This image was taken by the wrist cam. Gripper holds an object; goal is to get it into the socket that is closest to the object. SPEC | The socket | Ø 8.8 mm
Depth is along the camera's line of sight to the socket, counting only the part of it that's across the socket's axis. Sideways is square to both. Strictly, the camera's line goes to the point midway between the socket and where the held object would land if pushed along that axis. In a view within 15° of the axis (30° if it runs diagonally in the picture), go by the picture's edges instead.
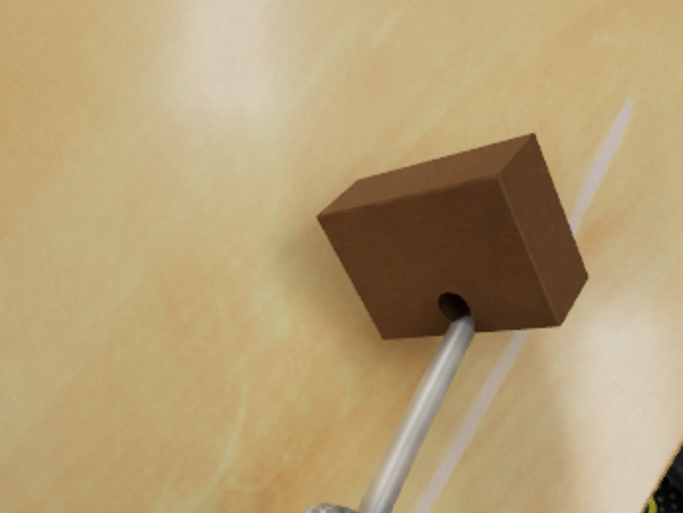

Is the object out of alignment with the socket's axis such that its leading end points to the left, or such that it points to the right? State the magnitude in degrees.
6.5° left
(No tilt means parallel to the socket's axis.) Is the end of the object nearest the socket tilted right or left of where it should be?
left
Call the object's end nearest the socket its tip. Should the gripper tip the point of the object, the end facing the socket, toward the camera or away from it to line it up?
Away from it
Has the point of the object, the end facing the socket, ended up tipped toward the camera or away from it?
Toward the camera
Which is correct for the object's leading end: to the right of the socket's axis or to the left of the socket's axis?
Right
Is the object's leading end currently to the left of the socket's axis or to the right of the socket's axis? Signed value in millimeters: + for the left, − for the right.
-4.5
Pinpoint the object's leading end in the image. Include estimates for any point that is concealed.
(468, 319)
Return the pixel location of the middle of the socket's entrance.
(453, 307)
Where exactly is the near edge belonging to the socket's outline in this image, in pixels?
(461, 297)
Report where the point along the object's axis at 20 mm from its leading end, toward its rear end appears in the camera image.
(434, 382)
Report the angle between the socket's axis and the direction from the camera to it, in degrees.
46.2
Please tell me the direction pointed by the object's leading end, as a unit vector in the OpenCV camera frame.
[0.42, -0.72, 0.55]
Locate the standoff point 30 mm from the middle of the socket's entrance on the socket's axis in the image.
(393, 387)
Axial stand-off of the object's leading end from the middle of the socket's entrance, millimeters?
0.9 mm
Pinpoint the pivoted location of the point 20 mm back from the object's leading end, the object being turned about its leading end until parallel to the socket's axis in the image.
(430, 372)
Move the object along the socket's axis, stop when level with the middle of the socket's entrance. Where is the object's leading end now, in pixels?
(469, 317)
